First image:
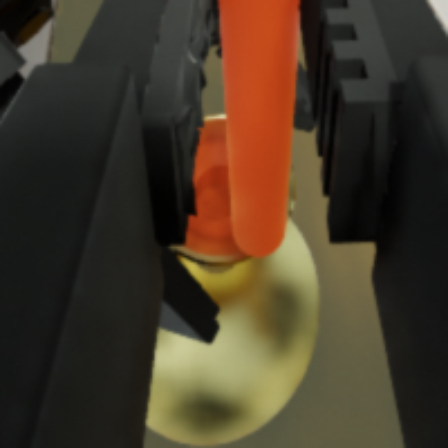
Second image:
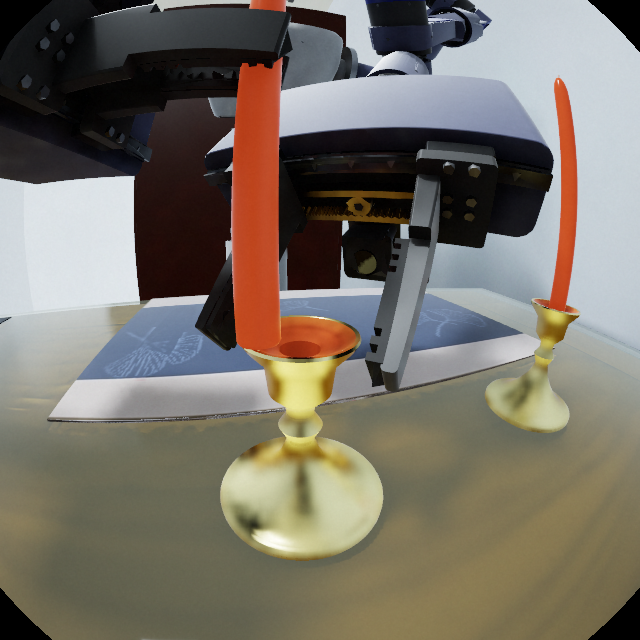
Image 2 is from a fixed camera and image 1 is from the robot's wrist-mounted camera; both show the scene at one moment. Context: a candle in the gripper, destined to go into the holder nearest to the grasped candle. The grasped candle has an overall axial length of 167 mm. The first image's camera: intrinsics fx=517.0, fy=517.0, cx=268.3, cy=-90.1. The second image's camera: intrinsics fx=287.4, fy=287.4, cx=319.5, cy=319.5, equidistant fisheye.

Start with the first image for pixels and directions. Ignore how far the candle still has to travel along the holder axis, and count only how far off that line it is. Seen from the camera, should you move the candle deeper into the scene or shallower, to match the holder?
Deeper
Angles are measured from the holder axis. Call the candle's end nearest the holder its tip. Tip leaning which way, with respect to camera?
Away from the camera.
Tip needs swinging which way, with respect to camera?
Toward the camera.
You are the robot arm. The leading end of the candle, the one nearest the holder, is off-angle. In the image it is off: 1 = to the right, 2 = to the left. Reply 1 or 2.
1
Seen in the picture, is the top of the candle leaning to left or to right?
left
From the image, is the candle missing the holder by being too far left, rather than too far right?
No
